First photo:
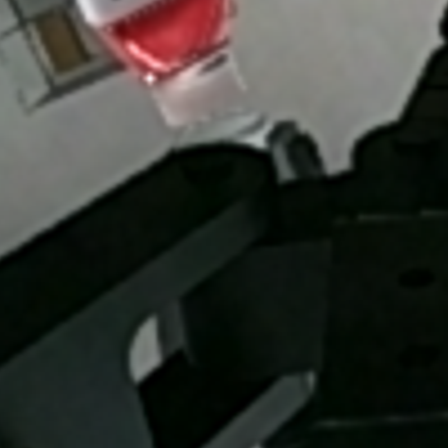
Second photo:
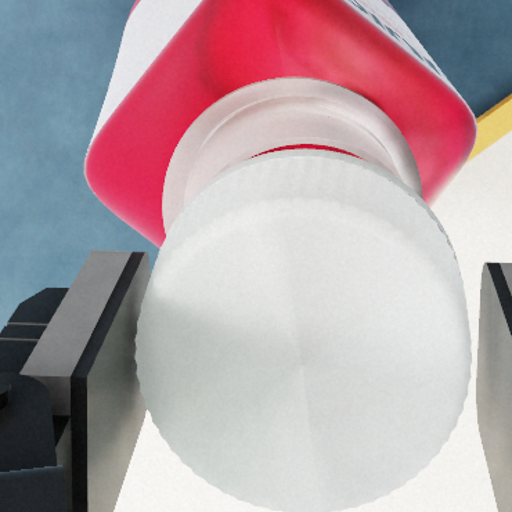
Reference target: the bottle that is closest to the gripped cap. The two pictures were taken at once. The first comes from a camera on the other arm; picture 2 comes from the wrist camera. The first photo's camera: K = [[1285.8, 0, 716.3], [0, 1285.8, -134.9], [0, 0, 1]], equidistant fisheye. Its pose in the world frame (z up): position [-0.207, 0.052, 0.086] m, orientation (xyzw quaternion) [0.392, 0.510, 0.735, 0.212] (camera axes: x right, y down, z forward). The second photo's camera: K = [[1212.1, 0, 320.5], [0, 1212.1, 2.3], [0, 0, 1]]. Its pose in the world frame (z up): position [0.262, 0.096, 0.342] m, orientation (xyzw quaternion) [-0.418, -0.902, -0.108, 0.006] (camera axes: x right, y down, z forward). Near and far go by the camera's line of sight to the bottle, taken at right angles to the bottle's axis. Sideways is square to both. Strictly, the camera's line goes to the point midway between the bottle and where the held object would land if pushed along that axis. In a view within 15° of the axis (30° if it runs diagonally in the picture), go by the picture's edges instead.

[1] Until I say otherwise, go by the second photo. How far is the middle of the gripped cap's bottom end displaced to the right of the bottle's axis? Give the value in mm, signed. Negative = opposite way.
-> -0.6

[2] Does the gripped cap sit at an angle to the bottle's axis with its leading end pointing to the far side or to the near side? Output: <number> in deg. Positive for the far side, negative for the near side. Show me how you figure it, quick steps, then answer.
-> Leading end at [308, 297]
10 mm back along its center line: [306, 331]
If it were straight, that would be at [316, 331]
The difference has a component of 2.1 px to the near side
At about 7.45 px/mm, that's 2.1 / 7.45 = 0.3 mm
Its back end leans asin(0.3 / 10) = 2° that way, so its leading end points to the far side
Answer: 2

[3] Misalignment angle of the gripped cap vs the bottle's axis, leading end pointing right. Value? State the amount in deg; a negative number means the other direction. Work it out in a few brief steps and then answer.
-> Leading end at [308, 297]
10 mm back along its center line: [306, 331]
If it were straight, that would be at [316, 331]
The difference has a component of 9.7 px left
At about 8.08 px/mm, that's 9.7 / 8.08 = 1.2 mm
Its back end leans asin(1.2 / 10) = 7° that way, so its leading end points right
Answer: 7
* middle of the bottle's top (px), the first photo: [207, 106]
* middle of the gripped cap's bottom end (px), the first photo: [218, 126]
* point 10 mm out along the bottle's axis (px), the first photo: [217, 128]
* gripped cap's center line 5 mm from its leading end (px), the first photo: [222, 137]
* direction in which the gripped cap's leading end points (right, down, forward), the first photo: [-0.24, -0.95, -0.17]
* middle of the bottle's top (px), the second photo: [304, 255]
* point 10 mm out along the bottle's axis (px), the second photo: [311, 285]
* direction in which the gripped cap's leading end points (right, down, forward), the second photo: [0.02, -0.19, 0.98]
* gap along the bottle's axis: 9.7 mm
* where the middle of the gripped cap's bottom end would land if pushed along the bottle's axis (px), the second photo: [302, 267]
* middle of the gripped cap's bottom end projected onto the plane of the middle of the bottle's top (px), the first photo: [208, 105]
